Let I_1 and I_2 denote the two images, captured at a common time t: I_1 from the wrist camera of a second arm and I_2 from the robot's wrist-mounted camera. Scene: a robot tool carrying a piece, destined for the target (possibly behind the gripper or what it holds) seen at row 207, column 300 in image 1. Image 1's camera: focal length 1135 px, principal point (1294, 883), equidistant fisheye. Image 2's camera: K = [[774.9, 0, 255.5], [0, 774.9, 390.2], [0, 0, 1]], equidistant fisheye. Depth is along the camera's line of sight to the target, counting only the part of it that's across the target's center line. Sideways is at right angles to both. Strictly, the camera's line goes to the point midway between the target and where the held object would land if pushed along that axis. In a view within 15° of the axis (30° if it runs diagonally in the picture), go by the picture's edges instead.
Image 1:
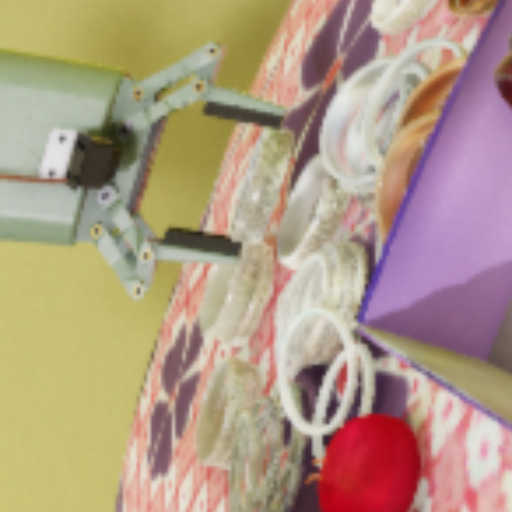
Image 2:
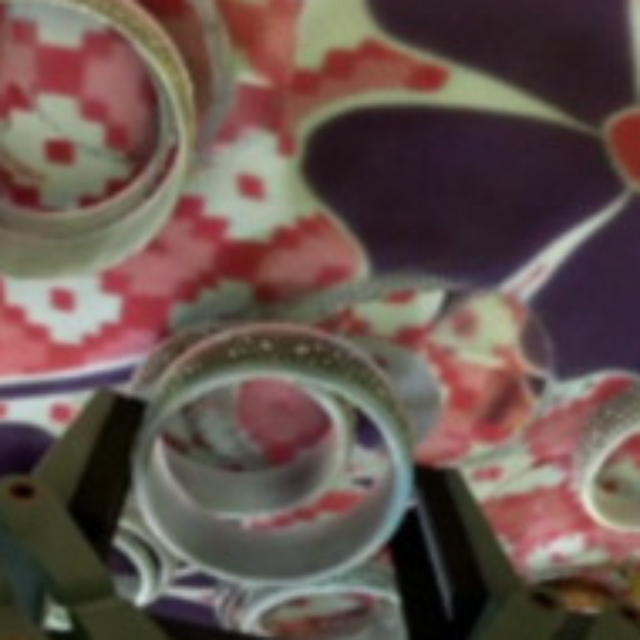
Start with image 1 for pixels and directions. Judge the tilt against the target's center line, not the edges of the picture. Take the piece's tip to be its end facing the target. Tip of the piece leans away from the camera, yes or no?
No
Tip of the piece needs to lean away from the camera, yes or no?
Yes
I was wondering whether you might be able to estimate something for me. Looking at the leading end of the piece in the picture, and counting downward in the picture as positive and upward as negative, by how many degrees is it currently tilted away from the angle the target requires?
-3.3°
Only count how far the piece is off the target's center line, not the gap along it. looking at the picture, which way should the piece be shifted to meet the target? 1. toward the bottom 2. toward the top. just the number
1
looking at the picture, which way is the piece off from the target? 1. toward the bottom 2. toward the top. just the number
2
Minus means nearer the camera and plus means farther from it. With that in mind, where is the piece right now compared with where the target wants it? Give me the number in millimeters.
+20.1 mm
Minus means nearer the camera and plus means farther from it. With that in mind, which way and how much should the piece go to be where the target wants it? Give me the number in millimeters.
-20.1 mm
